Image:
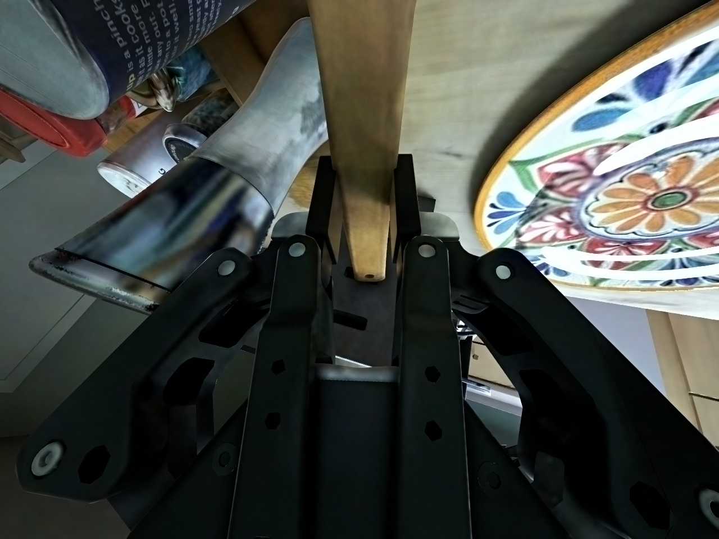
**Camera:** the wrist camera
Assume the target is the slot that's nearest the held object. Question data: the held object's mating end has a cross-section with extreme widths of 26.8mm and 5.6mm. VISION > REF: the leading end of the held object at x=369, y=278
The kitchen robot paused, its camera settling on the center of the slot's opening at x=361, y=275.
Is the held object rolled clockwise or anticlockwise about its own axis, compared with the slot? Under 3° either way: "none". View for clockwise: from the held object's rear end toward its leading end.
anticlockwise

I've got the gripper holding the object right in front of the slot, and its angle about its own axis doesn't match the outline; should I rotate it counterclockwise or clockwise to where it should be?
Rotate it 15° clockwise.

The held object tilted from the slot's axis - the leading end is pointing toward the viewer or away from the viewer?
away

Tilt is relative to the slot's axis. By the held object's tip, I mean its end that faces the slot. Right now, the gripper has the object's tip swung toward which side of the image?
Right

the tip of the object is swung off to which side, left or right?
right

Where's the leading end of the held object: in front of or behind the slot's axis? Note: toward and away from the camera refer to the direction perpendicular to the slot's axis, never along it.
in front

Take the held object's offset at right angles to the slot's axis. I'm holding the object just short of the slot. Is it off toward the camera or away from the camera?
It's off toward the camera.

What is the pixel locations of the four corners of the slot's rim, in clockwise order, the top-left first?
x=346, y=265, x=379, y=274, x=377, y=285, x=343, y=276

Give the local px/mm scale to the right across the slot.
1.1

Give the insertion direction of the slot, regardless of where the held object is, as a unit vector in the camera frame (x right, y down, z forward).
[-0.02, 0.43, 0.90]

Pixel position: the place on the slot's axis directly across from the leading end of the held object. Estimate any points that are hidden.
x=361, y=274

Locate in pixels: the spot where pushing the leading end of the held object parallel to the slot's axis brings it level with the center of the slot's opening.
x=369, y=279

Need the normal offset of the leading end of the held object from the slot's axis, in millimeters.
8.7
